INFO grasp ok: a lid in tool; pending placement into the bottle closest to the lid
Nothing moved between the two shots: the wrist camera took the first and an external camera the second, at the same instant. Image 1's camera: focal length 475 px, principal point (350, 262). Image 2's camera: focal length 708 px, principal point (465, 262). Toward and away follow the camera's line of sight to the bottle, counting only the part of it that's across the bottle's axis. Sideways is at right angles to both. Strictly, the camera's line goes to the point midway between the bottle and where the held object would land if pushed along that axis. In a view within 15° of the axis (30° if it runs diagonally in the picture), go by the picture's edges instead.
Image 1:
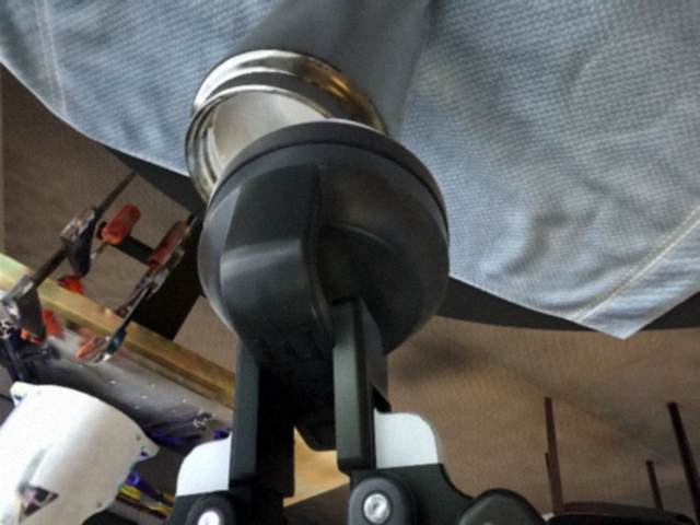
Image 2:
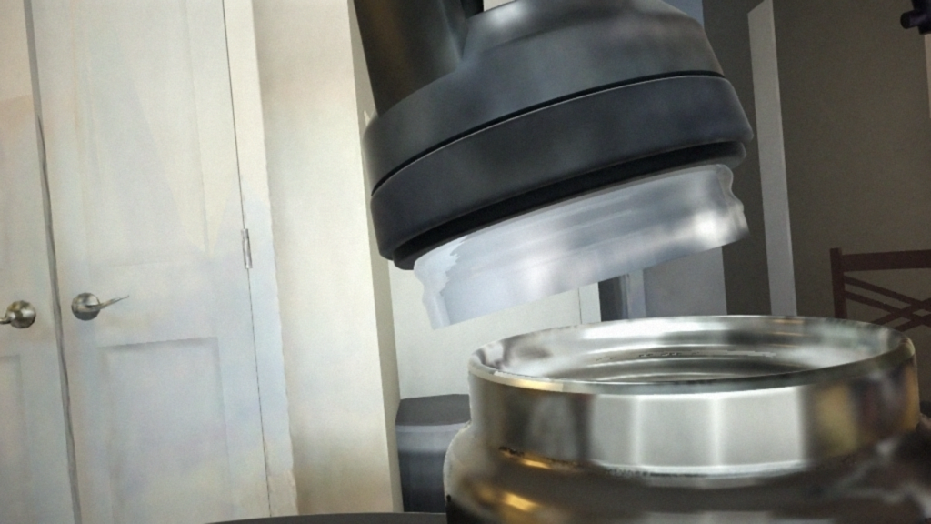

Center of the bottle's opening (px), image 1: (275, 180)
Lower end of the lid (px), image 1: (331, 207)
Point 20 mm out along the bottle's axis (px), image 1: (257, 211)
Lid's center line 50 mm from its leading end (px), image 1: (321, 298)
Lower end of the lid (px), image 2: (585, 285)
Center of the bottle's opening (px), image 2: (670, 340)
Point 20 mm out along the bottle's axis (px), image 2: (661, 229)
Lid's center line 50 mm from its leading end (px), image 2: (516, 63)
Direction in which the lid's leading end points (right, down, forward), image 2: [0.29, 0.96, -0.07]
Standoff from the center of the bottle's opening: 9.6 mm
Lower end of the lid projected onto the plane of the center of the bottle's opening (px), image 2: (589, 331)
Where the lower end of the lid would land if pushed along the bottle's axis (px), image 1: (336, 192)
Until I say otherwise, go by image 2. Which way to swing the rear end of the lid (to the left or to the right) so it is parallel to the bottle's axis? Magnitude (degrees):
Right, 13°
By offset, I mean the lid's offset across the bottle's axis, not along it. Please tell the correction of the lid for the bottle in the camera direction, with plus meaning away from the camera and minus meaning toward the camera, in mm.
-19.2 mm
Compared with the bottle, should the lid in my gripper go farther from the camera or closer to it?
It should go closer to the camera.
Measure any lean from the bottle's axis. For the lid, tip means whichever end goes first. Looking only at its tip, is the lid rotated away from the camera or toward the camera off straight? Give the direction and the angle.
Toward the camera, 3°
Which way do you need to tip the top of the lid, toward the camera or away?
toward
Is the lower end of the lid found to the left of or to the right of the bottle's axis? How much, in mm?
Left, 15.1 mm
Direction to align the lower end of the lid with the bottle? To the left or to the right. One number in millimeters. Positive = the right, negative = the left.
15.1
